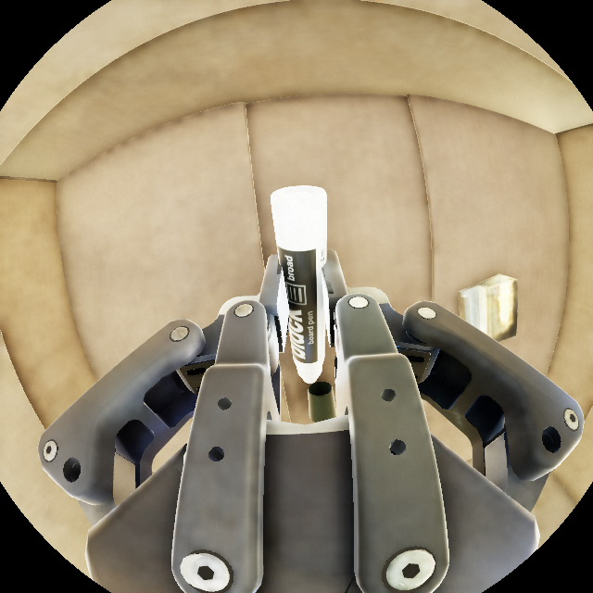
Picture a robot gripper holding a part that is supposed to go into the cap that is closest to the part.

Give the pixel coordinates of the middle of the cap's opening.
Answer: (320, 388)
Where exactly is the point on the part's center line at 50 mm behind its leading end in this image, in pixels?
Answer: (306, 322)
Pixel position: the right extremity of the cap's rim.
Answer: (331, 387)
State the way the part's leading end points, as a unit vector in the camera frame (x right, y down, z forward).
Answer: [0.07, 0.77, 0.63]
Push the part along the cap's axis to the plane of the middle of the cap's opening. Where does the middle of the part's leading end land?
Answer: (311, 386)
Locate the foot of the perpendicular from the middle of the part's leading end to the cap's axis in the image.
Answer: (319, 380)
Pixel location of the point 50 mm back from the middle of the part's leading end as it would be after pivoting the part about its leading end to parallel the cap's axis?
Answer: (299, 301)
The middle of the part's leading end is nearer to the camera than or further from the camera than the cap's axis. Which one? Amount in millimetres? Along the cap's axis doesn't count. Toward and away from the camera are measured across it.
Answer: Further, 3.4 mm
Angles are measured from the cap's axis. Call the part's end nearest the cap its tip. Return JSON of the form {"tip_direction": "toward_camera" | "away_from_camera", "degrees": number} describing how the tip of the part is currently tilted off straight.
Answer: {"tip_direction": "away_from_camera", "degrees": 25}
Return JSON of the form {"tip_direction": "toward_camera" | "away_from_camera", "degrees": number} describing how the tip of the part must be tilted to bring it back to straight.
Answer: {"tip_direction": "toward_camera", "degrees": 25}
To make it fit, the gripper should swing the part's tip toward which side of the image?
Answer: Right
